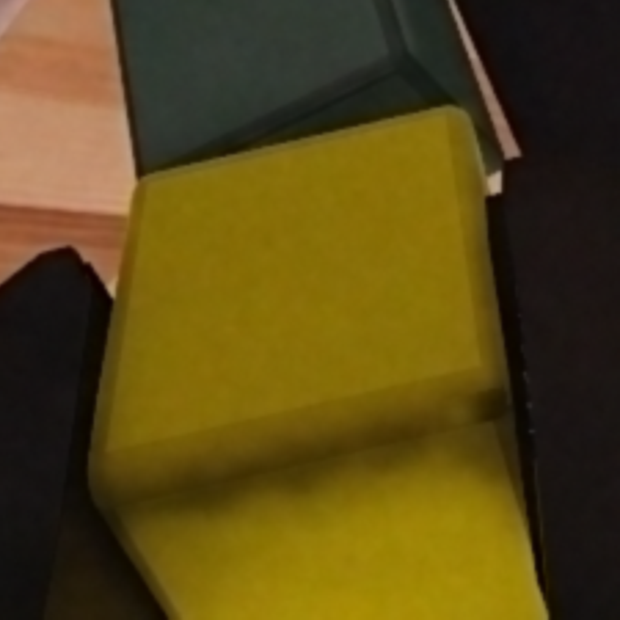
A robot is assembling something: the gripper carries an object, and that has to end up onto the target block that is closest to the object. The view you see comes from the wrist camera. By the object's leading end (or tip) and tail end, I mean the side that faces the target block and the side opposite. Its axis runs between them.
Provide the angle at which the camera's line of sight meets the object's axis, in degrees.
51°
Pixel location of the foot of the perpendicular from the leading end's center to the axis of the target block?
[380, 343]
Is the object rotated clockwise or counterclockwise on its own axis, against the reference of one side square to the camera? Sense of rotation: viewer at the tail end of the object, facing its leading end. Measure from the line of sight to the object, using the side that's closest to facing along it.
Counterclockwise
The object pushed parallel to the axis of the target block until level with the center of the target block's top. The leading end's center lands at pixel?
[339, 200]
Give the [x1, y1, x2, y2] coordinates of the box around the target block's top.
[130, 58, 513, 281]
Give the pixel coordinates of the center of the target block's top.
[337, 181]
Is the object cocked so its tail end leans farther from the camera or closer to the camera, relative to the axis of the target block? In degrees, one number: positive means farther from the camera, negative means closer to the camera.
-19
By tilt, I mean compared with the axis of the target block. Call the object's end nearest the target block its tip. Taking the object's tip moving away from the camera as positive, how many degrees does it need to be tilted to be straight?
-19°
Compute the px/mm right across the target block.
10.0
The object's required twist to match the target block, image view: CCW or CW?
CCW
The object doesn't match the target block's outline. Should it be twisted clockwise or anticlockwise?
anticlockwise
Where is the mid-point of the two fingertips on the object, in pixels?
[329, 296]
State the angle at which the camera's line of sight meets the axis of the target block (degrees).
62°
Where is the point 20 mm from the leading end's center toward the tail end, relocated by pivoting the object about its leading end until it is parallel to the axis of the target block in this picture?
[440, 583]
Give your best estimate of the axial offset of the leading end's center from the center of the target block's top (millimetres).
17.3 mm
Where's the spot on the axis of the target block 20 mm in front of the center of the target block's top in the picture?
[388, 371]
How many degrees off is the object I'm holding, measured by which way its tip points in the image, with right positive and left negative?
9°
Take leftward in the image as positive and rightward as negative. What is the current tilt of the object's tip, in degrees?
-9°
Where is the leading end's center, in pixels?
[381, 359]
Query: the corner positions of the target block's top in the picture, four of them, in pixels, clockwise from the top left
[130, 195], [408, 58], [513, 170], [280, 281]
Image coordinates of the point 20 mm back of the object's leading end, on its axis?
[394, 562]
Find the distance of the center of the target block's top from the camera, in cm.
12.8 cm
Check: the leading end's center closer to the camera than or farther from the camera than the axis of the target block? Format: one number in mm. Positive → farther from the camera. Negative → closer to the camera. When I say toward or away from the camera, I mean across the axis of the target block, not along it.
4.1
